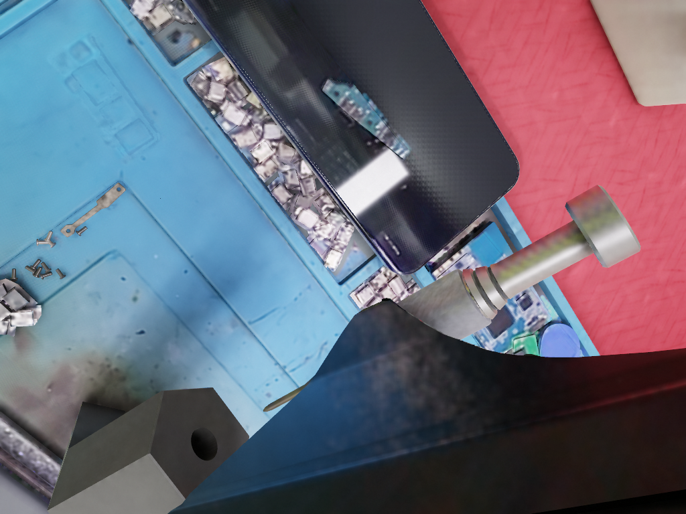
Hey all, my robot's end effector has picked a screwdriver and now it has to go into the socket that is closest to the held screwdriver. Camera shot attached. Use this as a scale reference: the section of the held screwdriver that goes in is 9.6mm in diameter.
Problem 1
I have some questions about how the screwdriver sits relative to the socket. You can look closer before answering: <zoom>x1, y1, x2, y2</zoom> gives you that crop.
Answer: <zoom>120, 324, 310, 514</zoom>
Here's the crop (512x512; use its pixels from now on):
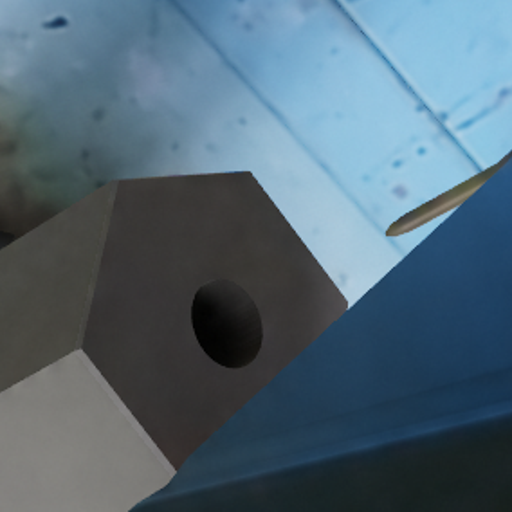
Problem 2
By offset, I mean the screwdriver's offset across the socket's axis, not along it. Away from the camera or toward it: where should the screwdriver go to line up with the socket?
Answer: Toward it
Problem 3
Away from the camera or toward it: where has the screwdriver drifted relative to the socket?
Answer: Away from it
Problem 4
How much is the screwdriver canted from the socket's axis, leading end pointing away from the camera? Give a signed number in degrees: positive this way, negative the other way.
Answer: -4.6
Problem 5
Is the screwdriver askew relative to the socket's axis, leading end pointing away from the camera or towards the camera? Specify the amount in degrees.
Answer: Towards, 4.6°
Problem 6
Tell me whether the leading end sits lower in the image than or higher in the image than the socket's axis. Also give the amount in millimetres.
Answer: Higher, 0.3 mm
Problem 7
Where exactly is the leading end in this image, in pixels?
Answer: (386, 234)
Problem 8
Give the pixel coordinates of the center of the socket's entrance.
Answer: (227, 322)
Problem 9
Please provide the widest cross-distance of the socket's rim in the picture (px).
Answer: 93 px
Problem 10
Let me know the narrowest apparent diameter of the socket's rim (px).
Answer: 67 px
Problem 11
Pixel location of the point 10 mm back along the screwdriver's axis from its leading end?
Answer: (457, 195)
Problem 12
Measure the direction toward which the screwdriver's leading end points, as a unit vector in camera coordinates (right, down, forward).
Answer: [-0.80, 0.50, 0.33]
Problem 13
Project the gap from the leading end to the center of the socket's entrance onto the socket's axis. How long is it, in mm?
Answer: 21.4 mm
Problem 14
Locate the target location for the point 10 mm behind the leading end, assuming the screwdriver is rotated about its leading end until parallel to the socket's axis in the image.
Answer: (453, 198)
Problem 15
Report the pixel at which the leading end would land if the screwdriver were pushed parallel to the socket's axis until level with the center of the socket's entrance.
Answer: (254, 305)
